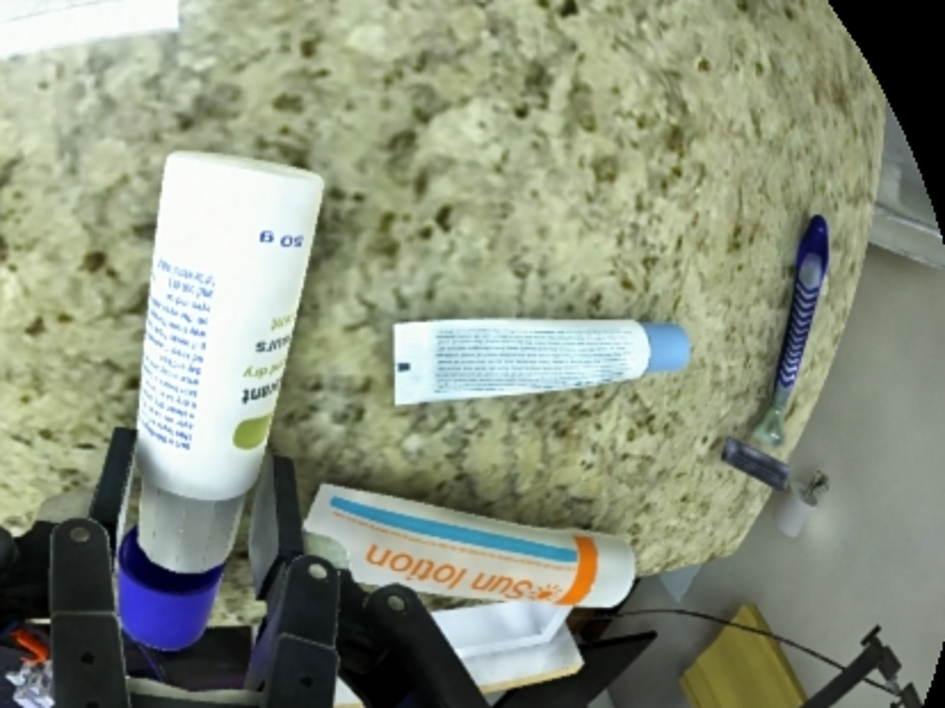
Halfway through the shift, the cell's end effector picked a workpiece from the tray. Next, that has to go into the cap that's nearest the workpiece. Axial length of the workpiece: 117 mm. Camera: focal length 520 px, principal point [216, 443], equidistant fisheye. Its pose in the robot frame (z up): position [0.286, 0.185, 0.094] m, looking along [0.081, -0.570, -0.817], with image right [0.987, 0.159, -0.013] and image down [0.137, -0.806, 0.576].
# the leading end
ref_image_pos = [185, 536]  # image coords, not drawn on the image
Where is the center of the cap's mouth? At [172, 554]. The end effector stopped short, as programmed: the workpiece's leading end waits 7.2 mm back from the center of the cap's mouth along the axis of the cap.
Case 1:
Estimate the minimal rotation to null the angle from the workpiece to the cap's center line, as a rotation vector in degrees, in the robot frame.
[-1, 0, -1]

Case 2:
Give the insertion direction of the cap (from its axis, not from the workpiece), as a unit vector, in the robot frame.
[0.00, -1.00, 0.01]

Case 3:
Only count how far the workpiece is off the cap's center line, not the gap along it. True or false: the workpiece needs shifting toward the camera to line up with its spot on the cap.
True

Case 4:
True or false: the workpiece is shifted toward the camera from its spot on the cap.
False

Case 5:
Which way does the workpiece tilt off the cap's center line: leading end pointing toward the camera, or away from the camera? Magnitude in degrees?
1.4° away

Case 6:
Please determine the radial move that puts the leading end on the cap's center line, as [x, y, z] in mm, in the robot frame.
[-3.4, 0.0, 2.2]

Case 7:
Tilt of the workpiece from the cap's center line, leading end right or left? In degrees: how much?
0.5° right
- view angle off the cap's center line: 43.1°

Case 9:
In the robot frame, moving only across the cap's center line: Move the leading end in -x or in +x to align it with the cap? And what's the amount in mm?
3.4 mm -x

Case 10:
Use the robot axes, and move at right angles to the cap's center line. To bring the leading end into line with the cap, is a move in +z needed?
yes
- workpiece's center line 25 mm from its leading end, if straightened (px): [195, 478]
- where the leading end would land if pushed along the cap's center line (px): [183, 550]
